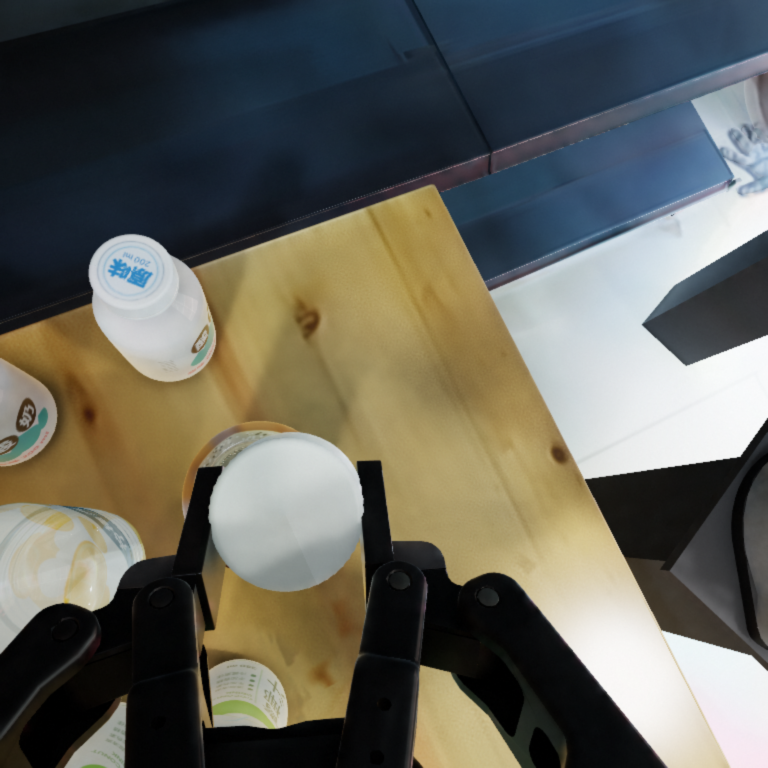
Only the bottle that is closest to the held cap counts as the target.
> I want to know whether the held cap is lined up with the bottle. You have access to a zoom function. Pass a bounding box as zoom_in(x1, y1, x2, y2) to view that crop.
zoom_in(120, 400, 410, 690)
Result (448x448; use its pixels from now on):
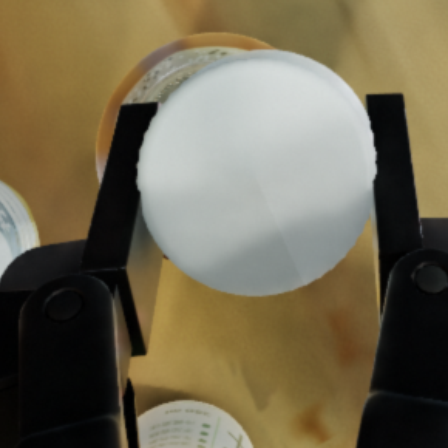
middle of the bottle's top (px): (208, 134)
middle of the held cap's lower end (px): (266, 160)
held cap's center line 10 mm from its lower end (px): (260, 171)
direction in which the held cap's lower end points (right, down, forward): [-0.05, 0.01, 1.00]
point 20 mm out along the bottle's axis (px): (204, 129)
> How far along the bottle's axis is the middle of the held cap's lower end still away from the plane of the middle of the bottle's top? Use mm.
Hard to tell from nearly end-on: roughly 23 to 45 mm. A side view would settle it.
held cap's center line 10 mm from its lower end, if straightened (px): (267, 158)
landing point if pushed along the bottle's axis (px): (261, 165)
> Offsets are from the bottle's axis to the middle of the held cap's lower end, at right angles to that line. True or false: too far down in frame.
True
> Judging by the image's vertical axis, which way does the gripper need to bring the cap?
Up
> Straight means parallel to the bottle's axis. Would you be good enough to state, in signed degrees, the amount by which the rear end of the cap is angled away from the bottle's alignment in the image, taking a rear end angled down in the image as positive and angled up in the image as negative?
+12°
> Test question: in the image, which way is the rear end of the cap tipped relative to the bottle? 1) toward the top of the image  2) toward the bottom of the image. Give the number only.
2
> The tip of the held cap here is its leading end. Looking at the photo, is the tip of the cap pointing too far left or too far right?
It's pointing too far right.
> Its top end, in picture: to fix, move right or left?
right
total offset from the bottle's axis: 13.2 mm
